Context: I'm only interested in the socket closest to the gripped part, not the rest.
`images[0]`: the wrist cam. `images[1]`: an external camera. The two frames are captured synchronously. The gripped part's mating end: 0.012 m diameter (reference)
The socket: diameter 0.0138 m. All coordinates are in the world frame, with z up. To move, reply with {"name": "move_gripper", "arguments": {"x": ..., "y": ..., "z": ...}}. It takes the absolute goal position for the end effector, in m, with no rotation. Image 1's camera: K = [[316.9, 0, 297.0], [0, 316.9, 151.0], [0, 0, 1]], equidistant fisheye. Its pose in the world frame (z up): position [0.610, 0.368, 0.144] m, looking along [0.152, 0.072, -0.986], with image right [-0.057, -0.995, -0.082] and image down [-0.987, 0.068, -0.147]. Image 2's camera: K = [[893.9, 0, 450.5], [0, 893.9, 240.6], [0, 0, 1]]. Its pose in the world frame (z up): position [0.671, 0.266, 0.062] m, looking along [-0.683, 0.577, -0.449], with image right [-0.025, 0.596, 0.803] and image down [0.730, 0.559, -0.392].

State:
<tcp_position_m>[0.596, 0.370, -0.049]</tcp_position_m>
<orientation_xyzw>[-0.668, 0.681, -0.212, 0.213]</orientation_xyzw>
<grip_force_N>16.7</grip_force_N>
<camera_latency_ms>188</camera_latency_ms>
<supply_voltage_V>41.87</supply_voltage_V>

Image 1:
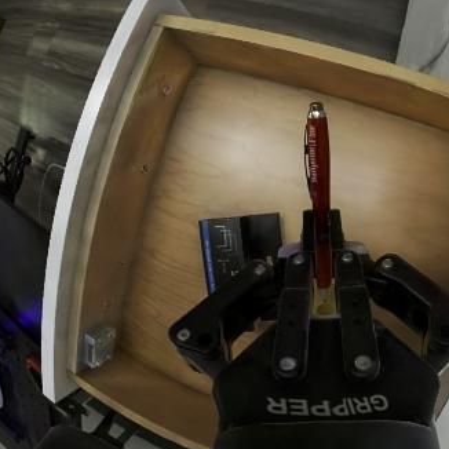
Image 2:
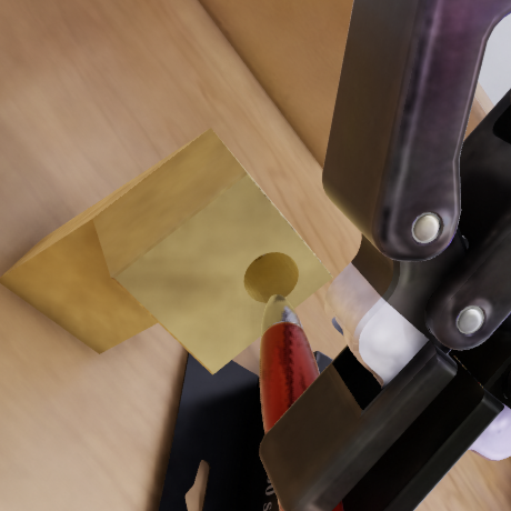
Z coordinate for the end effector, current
-0.049 m

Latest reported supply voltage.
41.87 V

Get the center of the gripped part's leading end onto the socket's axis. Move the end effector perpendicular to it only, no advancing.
{"name": "move_gripper", "arguments": {"x": 0.595, "y": 0.370, "z": -0.047}}
